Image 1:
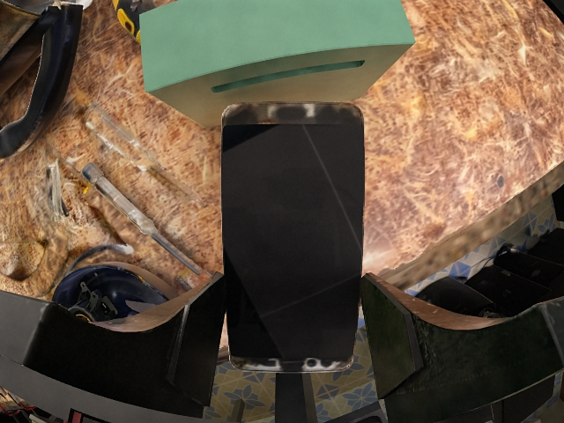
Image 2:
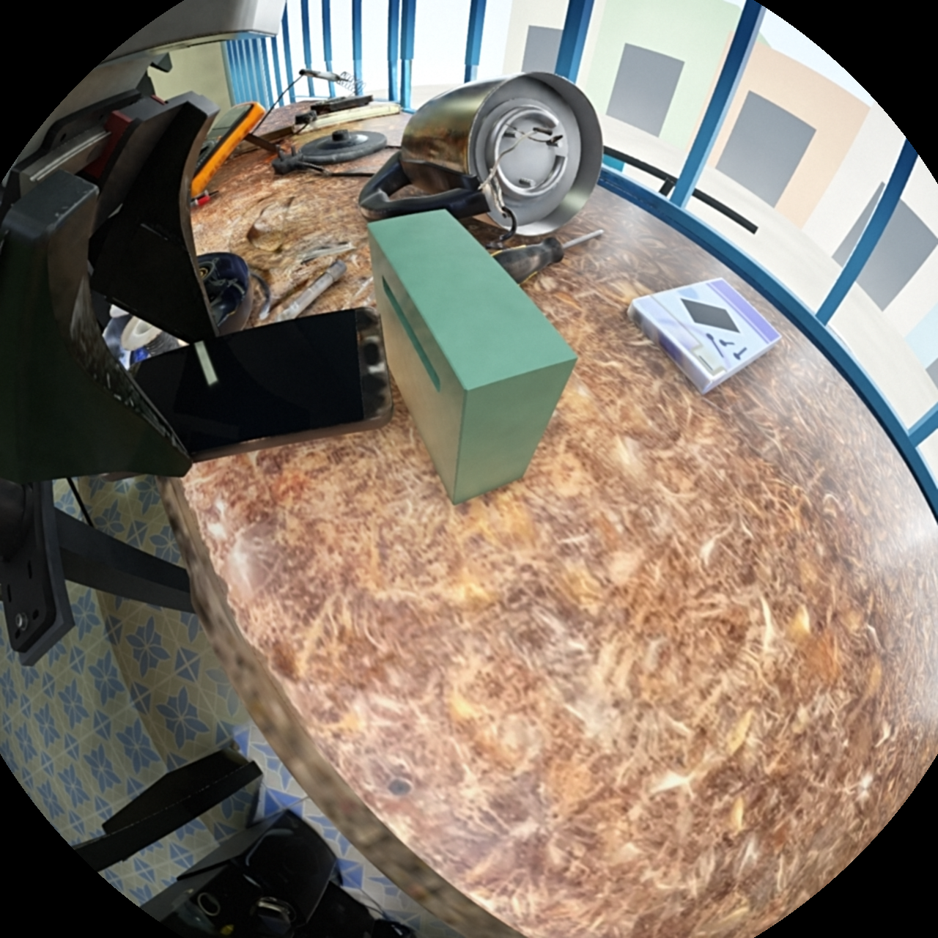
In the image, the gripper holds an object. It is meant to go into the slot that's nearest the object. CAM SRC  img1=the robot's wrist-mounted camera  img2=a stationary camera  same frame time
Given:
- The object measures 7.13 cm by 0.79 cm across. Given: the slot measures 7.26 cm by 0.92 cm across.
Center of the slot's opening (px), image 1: (288, 73)
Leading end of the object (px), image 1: (292, 102)
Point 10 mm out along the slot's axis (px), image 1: (293, 93)
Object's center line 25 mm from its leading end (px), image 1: (293, 151)
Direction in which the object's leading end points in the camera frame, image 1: [0.00, -1.00, -0.09]
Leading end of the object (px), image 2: (386, 357)
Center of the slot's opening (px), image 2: (406, 326)
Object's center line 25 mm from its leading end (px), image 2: (330, 366)
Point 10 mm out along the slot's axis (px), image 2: (384, 333)
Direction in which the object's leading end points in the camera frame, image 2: [0.97, -0.16, 0.20]
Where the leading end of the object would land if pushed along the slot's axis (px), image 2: (408, 351)
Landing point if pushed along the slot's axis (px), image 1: (288, 83)
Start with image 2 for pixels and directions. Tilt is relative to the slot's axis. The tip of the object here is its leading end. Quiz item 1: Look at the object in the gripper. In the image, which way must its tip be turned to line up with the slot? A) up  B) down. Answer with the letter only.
A
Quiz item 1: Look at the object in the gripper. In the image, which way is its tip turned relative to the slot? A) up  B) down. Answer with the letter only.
B
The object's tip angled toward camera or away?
toward
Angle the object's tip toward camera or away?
away
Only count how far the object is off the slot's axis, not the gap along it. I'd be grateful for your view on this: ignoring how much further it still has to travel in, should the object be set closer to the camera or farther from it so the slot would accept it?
closer
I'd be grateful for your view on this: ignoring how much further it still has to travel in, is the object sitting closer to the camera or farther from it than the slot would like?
farther
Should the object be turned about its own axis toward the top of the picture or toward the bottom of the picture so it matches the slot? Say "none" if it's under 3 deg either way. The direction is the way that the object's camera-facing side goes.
none
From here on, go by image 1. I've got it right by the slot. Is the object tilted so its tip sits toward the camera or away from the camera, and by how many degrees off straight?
Tip away from the camera, 2.8°
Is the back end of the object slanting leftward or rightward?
It slants leftward.
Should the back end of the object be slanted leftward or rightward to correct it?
It should be slanted rightward.
